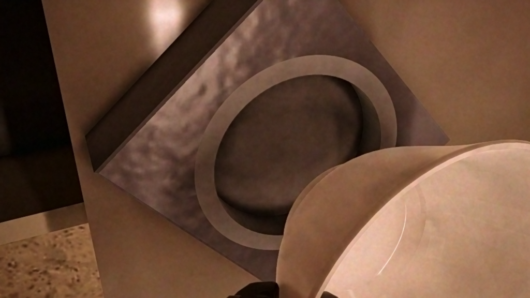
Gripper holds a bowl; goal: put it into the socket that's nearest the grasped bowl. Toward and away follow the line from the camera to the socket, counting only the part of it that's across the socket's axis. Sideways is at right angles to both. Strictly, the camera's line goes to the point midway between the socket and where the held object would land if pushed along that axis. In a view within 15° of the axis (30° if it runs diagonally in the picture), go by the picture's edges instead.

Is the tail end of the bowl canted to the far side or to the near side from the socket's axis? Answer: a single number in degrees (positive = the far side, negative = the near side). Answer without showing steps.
0

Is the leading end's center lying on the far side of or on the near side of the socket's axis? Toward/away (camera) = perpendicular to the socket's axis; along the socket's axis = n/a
Far side

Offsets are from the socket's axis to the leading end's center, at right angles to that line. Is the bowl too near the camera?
No
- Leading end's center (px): (340, 221)
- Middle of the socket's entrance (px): (301, 160)
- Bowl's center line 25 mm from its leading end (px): (376, 251)
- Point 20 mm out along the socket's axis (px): (320, 182)
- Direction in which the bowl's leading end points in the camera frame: [-0.46, -0.37, 0.81]
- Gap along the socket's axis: 32.7 mm
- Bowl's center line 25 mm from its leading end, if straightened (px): (369, 257)
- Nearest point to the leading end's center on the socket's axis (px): (333, 197)
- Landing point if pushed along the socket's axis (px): (308, 182)
